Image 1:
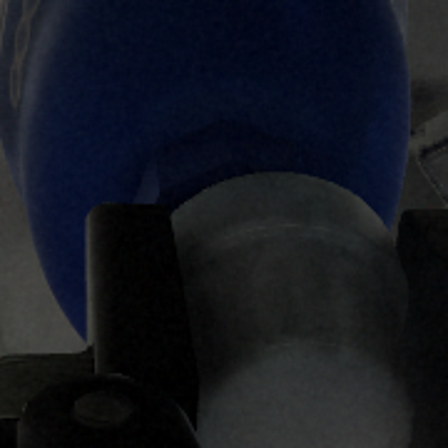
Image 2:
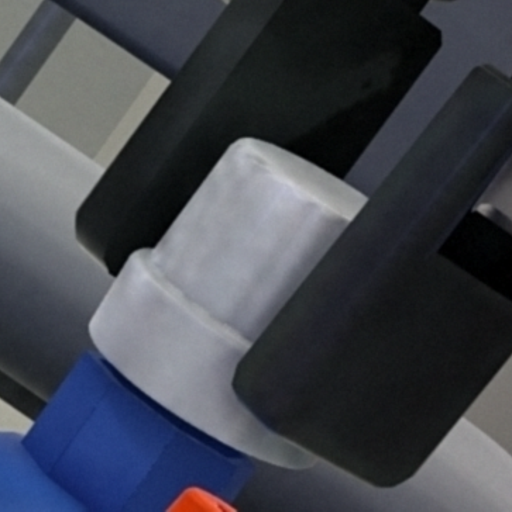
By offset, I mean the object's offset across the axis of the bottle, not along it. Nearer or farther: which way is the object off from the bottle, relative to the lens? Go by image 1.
Farther
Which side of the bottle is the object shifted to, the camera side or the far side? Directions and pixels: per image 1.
The far side, 2.2 mm.
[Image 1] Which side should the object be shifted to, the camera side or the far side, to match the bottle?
The camera side, 2.2 mm.
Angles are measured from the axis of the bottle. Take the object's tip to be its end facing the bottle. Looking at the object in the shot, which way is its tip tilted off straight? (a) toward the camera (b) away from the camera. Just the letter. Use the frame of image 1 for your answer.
a
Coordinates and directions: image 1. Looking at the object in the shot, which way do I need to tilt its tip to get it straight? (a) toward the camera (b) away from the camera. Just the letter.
b
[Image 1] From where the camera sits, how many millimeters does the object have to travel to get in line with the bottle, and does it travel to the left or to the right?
2.7 mm, to the left
